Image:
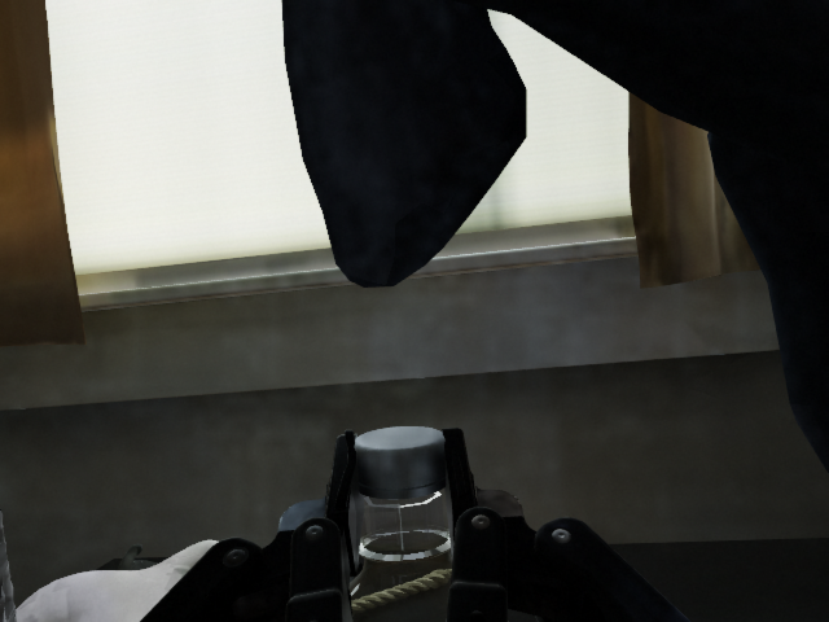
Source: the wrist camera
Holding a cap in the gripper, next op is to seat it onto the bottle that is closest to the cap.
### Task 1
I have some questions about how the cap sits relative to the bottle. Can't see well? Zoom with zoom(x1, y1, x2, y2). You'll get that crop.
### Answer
zoom(320, 400, 450, 530)
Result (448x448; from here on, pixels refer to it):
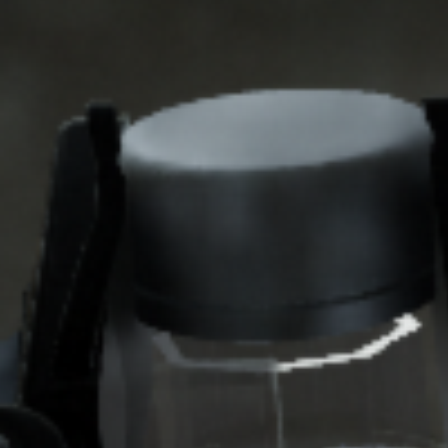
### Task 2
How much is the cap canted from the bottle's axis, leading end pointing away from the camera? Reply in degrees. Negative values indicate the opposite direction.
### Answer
4
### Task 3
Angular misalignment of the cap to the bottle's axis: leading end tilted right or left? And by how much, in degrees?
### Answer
1 degree left
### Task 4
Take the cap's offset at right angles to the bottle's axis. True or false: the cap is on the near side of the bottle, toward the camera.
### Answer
False
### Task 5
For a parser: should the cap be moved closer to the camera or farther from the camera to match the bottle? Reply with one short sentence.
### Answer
It should be moved closer to the camera.
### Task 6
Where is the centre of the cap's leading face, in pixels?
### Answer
(285, 284)
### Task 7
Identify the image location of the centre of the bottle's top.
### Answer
(285, 331)
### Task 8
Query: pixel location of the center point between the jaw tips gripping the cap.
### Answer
(282, 190)
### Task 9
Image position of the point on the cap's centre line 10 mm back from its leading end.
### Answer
(277, 172)
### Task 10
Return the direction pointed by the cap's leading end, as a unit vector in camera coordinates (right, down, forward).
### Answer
[0.06, 1.00, 0.07]
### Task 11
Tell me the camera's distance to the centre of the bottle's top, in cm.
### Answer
19.8 cm
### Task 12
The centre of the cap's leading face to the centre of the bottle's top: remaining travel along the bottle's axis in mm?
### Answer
3 mm
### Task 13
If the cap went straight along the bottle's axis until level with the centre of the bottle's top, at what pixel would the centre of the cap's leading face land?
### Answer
(287, 320)
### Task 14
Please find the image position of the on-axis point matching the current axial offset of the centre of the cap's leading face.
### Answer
(282, 295)
